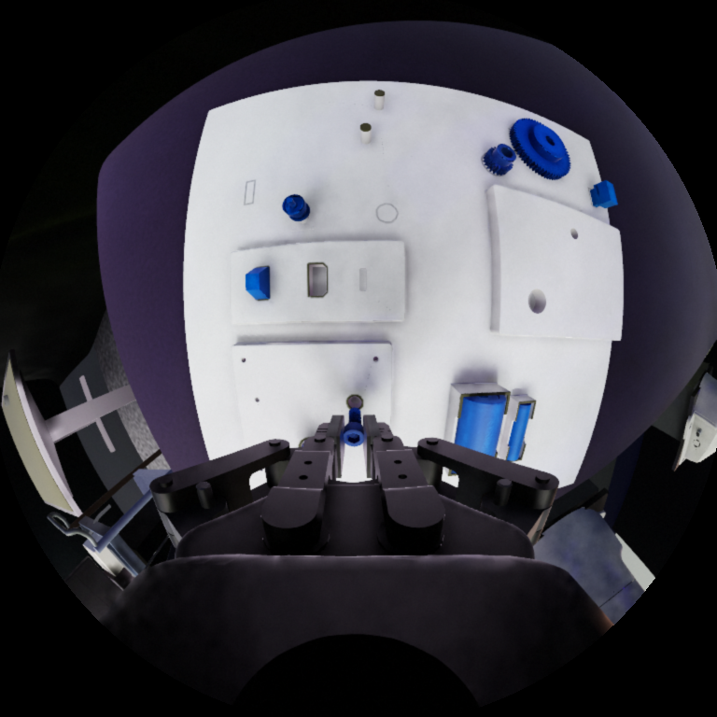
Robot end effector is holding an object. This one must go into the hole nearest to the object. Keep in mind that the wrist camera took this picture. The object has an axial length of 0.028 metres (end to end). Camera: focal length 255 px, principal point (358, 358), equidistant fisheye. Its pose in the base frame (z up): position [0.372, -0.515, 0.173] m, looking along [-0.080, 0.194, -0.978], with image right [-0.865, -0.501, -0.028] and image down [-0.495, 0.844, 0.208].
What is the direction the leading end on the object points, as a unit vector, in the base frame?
[0.09, -0.11, -0.99]
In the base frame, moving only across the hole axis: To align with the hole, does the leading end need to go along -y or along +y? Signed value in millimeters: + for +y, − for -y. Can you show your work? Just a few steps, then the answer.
Move right ≈ -0.5 mm, along [-0.91, -0.41, 0.00]
Move to the far side ≈ -5.1 mm, along [-0.41, 0.91, 0.00]
y: -0.5 × -0.41 + -5.1 × 0.91 = -4.4 mm
Answer: -4.4
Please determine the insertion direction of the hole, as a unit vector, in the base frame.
[0.00, 0.00, -1.00]
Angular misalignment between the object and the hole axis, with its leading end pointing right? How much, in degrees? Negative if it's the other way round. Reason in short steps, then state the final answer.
Leading end at (354, 412)
20 mm back along its center line: (354, 429)
If it were straight, that would be at (353, 425)
The difference has a component of 1.2 px right
At about 1.71 px/mm, that's 1.2 / 1.71 = 0.7 mm
Its tail end leans asin(0.7 / 20) = 2° that way, so its leading end points left
Answer: -2
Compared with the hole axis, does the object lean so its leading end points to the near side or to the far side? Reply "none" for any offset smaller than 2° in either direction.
near side
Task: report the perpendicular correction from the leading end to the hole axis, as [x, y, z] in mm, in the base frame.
[2.5, -4.5, 0.0]
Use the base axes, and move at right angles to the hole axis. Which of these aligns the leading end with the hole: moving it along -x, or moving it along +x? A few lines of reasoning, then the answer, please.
Move right ≈ -0.5 mm, along [-0.91, -0.41, 0.00]
Move to the far side ≈ -5.1 mm, along [-0.41, 0.91, 0.00]
x: -0.5 × -0.91 + -5.1 × -0.41 = 2.5 mm
Answer: +x
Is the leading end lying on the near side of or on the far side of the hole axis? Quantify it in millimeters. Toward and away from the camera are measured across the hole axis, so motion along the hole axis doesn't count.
5.1 mm to the far side
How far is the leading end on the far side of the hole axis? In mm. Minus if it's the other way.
+5.1
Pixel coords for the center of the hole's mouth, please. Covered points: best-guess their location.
(355, 402)
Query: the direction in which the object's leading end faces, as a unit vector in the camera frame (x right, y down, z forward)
[0.01, -0.34, 0.94]
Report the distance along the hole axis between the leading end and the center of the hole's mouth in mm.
3.8 mm
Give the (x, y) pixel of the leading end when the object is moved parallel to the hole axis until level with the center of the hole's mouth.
(355, 409)
